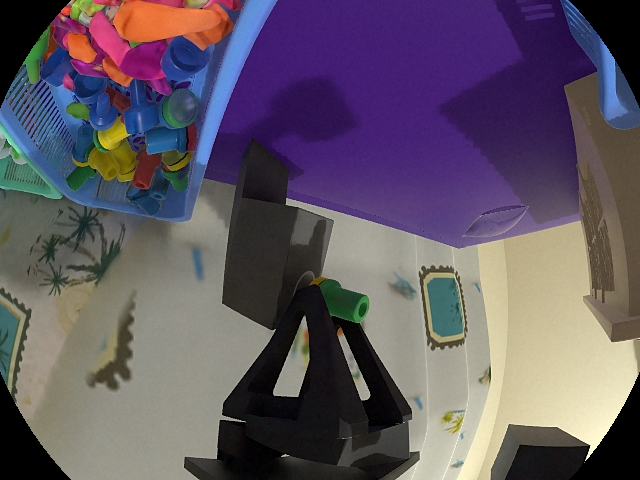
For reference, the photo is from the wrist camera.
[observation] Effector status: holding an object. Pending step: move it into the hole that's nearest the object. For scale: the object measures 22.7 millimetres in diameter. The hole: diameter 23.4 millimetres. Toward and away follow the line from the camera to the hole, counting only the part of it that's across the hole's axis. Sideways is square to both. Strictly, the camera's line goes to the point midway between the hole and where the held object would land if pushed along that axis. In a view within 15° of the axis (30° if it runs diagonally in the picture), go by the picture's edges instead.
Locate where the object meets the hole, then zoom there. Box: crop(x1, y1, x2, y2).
crop(260, 220, 390, 350)
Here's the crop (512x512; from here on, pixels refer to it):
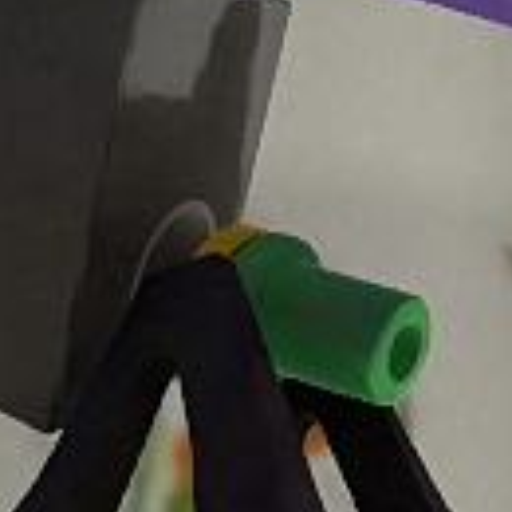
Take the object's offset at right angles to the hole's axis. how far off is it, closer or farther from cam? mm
closer, 6.0 mm
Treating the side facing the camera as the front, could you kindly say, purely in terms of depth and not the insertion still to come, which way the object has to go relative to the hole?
Toward the back
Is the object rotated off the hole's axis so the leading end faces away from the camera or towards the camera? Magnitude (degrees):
away, 16°
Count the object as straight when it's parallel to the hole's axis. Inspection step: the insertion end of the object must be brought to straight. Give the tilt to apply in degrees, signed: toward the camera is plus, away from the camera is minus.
16°
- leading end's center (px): (225, 296)
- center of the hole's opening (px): (174, 278)
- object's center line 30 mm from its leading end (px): (396, 349)
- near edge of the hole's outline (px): (143, 267)
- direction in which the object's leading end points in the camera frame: [-0.75, -0.10, 0.65]
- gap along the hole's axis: 11.8 mm
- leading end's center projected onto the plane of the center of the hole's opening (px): (159, 272)
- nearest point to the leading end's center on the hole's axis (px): (239, 302)
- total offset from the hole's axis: 6.0 mm
